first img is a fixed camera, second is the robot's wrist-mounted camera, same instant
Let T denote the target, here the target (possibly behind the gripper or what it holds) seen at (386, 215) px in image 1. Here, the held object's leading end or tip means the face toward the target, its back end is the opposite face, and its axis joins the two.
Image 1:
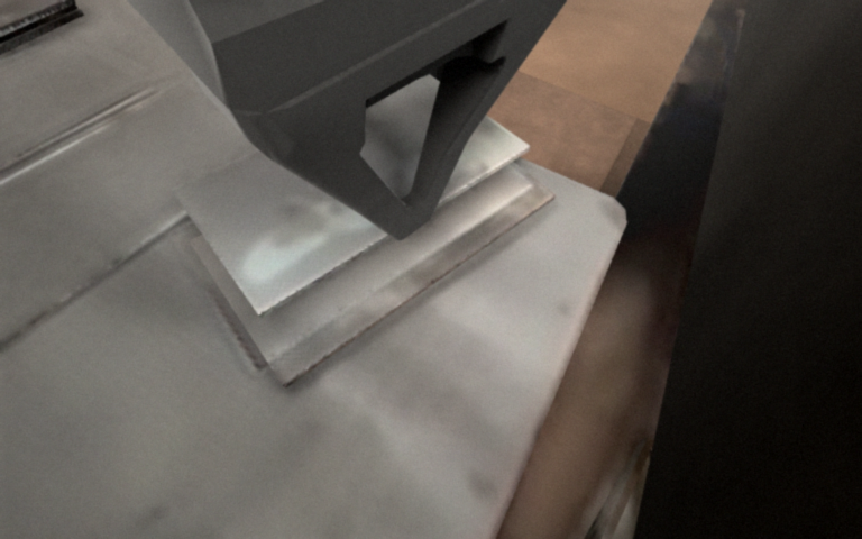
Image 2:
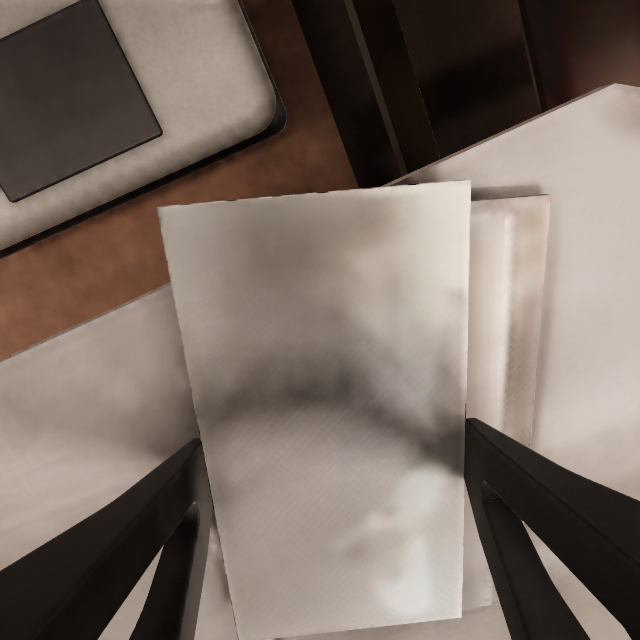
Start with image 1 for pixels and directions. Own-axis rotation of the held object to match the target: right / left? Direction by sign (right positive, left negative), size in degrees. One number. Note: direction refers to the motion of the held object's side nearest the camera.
-1
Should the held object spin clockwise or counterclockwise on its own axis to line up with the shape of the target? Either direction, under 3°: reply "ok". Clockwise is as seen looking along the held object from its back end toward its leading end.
ok
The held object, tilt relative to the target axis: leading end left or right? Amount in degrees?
1° right
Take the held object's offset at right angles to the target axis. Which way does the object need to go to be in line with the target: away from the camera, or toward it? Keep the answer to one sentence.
It needs to go toward the camera.
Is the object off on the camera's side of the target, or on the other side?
the other side
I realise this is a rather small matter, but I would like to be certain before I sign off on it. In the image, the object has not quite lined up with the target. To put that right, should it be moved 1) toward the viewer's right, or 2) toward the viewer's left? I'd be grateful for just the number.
1
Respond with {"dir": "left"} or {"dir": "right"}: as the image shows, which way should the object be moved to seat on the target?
{"dir": "right"}
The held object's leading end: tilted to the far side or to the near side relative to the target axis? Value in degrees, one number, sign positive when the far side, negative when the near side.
-1
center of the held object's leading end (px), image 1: (364, 171)
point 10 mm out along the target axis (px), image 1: (385, 196)
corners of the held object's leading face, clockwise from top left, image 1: (174, 194), (428, 79), (528, 151), (261, 319)
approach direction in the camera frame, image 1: [-0.07, 0.53, 0.84]
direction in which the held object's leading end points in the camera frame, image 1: [-0.05, 0.54, 0.84]
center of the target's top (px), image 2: (413, 442)
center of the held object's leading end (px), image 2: (335, 441)
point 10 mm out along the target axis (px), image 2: (424, 466)
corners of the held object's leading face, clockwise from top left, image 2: (159, 206), (466, 179), (458, 608), (239, 632)
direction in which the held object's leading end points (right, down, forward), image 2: [-0.06, -0.32, 0.94]
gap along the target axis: 3.3 mm
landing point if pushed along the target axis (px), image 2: (333, 434)
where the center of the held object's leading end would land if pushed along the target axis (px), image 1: (365, 178)
